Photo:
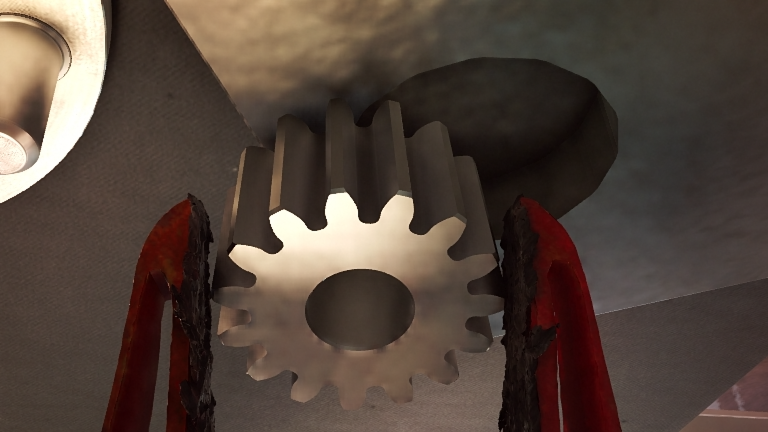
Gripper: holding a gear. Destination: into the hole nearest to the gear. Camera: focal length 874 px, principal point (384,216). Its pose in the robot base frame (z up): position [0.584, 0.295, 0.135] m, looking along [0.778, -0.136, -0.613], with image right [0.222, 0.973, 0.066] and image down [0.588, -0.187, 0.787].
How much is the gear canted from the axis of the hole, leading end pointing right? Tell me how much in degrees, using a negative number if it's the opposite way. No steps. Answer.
-1

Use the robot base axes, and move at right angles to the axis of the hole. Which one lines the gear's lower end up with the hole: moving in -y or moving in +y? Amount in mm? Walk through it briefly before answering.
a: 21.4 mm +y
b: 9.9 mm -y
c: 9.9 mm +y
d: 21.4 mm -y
Move right ≈ 21.5 mm, along [0.12, 0.99, 0.00]
Move away from the camera ≈ -1.0 mm, along [0.99, -0.12, 0.00]
y: 21.5 × 0.99 + -1.0 × -0.12 = 21.4 mm
=> a

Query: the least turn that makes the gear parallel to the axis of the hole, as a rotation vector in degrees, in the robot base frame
[3, 16, 0]

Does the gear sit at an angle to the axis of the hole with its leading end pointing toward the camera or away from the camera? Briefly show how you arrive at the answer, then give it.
If it were straight, the gear would be seen about 52° from end-on
It's seen about 36° from end-on
Its rear end leans 52 - 36 = 16° toward the camera, so its leading end points away from the camera
=> Away

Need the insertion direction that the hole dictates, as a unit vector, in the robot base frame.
[0.00, 0.00, -1.00]

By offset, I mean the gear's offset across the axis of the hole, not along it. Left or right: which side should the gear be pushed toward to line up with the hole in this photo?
right

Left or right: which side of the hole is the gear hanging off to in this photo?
left

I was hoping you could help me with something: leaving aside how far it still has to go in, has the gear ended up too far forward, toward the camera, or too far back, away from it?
back

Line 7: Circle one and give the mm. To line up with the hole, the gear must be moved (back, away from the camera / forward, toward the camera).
Forward, toward the camera, 1.0 mm

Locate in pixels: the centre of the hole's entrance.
(479,161)

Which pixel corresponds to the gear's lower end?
(355,208)

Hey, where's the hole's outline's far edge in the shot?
(482,242)

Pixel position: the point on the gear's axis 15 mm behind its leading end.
(358,265)

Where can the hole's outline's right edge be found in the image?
(619,145)

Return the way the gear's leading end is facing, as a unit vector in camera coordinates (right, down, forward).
[-0.05, -0.59, 0.81]

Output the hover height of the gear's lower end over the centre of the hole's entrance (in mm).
6.1
